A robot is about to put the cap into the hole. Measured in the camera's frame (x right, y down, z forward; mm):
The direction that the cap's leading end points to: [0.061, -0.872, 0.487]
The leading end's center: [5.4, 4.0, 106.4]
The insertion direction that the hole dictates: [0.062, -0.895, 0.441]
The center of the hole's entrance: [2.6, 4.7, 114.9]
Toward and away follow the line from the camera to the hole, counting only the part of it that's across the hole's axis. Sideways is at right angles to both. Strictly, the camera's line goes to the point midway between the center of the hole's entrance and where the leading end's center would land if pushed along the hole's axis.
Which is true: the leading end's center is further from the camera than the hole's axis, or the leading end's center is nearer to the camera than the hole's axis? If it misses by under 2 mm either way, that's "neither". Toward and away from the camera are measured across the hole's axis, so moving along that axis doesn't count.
Nearer
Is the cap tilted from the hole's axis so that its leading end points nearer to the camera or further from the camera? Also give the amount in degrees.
Further, 2.9°
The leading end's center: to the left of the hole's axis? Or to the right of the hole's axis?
Right
